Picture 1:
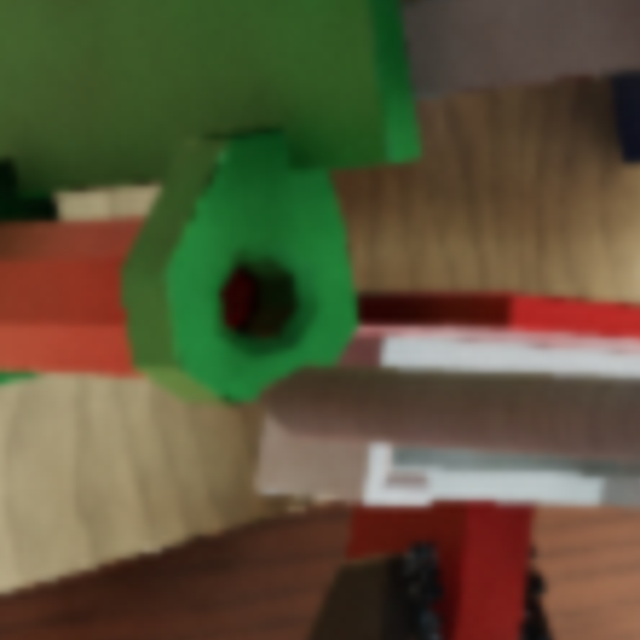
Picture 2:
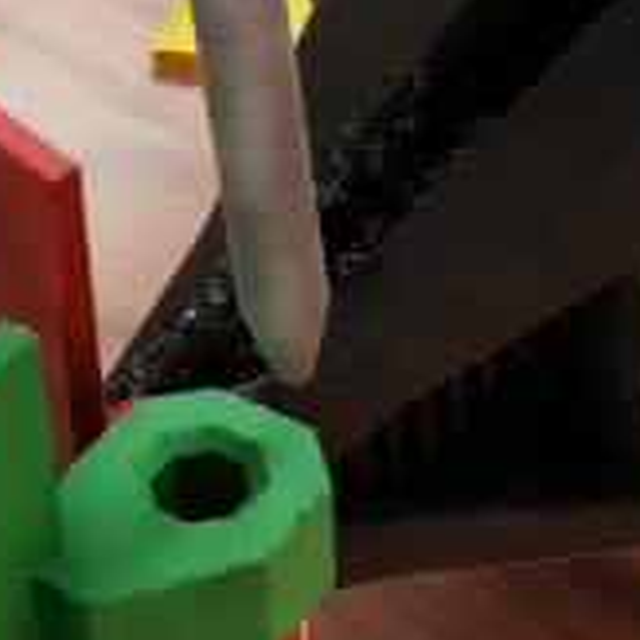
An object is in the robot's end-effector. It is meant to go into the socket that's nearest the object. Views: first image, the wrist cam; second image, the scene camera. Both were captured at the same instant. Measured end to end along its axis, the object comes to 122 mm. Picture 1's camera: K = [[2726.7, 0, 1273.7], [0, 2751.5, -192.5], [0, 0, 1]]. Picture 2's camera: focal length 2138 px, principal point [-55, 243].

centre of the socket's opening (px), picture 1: [265, 298]
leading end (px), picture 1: [268, 399]
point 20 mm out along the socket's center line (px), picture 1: [376, 297]
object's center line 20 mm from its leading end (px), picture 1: [415, 407]
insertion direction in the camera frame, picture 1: [-0.70, 0.13, 0.70]
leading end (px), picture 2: [295, 378]
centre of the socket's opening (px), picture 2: [199, 473]
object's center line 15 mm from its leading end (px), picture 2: [266, 187]
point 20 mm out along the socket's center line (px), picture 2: [182, 239]
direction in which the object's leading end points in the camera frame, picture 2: [0.20, 0.85, 0.49]
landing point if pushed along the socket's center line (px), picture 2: [296, 422]
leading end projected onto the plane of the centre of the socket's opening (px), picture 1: [246, 398]
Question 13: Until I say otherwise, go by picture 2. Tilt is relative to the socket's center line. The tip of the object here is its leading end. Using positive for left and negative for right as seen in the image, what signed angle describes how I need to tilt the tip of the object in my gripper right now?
5°
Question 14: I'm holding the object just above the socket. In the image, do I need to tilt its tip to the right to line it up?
No
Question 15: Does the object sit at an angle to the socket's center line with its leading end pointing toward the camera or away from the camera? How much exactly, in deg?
7° toward
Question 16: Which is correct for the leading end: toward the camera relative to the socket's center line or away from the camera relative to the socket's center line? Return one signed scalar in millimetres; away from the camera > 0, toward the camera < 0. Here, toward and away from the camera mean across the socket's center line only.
+5
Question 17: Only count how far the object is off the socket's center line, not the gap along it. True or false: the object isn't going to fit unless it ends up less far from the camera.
True
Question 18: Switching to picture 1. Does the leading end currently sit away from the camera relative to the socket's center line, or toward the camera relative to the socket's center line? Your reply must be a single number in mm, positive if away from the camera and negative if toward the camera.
-1
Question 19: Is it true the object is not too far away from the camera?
Yes
